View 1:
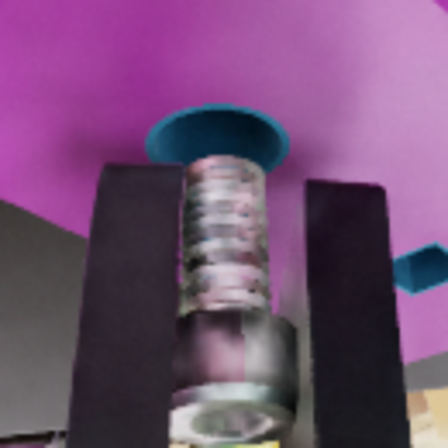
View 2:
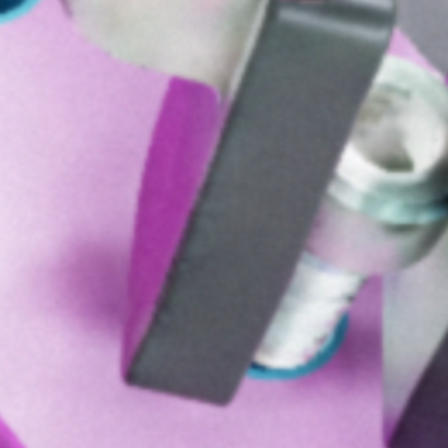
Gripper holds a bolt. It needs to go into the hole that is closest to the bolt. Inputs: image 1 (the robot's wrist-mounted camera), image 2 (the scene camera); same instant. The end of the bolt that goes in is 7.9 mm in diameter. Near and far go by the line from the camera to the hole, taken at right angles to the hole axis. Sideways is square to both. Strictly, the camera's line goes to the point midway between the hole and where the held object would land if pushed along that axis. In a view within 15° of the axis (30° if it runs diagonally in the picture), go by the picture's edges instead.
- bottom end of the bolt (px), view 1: [222, 179]
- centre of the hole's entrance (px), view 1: [217, 146]
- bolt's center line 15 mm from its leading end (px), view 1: [226, 328]
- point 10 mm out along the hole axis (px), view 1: [219, 242]
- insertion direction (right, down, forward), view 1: [0.00, -0.85, 0.53]
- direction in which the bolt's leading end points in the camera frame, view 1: [-0.01, -0.85, 0.53]
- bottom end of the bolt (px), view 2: [271, 317]
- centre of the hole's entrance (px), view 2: [258, 296]
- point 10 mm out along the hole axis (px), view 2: [303, 221]
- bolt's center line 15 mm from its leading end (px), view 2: [345, 200]
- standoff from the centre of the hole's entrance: 2 mm
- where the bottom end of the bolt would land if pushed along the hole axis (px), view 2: [263, 331]
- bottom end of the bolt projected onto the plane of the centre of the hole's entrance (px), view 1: [221, 162]
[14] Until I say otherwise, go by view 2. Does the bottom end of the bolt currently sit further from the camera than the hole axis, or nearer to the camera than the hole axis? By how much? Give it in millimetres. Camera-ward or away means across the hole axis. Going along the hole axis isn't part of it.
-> 2 mm nearer
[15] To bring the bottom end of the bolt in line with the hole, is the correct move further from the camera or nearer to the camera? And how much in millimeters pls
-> 2 mm further
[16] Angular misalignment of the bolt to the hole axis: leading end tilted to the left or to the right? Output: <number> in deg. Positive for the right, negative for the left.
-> -1
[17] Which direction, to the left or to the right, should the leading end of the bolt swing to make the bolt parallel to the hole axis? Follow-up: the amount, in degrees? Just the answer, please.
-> 1° right
